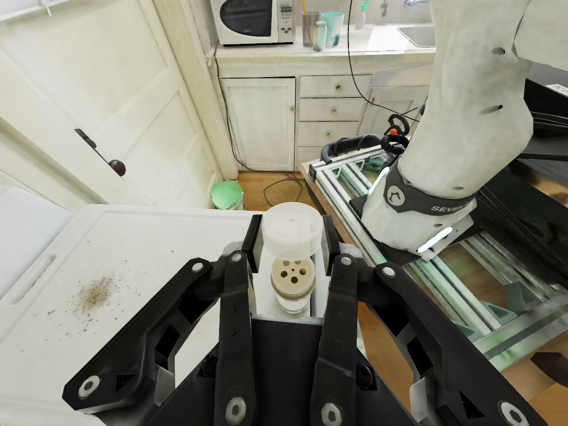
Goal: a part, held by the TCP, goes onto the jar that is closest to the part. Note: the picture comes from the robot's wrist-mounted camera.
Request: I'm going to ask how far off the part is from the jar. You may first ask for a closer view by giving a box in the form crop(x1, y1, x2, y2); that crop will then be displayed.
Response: crop(220, 190, 350, 320)
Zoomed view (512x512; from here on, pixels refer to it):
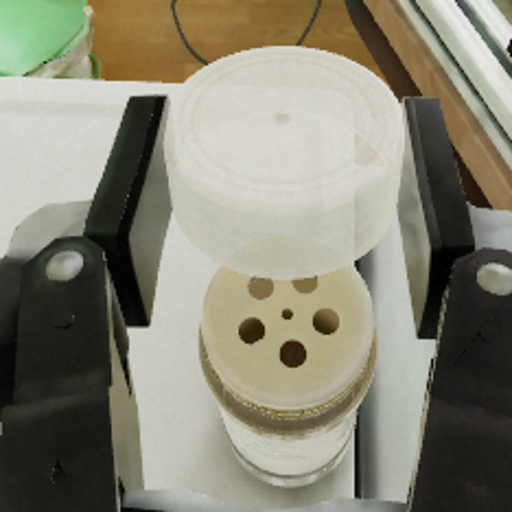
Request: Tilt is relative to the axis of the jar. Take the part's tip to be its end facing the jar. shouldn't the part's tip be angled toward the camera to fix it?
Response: no
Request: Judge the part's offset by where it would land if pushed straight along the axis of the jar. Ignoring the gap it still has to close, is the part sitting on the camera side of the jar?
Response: No
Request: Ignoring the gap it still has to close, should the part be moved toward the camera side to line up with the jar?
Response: Yes
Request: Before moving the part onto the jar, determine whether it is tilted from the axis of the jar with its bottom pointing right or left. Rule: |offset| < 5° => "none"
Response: none
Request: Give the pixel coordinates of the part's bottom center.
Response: (283, 185)
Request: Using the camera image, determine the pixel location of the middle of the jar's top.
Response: (287, 313)
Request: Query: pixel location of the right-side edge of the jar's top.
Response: (375, 313)
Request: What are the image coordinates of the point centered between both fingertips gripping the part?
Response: (283, 126)
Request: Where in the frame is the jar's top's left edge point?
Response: (200, 313)
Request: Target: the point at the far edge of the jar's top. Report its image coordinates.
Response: (286, 232)
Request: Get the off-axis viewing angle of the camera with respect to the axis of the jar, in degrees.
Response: 19
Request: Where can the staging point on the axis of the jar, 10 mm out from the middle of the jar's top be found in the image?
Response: (287, 297)
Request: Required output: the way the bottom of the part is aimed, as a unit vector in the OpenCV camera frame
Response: [0.04, 0.76, 0.64]
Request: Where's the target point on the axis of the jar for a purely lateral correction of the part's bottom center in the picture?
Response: (286, 242)
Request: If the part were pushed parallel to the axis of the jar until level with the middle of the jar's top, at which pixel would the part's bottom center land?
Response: (284, 263)
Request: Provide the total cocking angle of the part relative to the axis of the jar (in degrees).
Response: 14
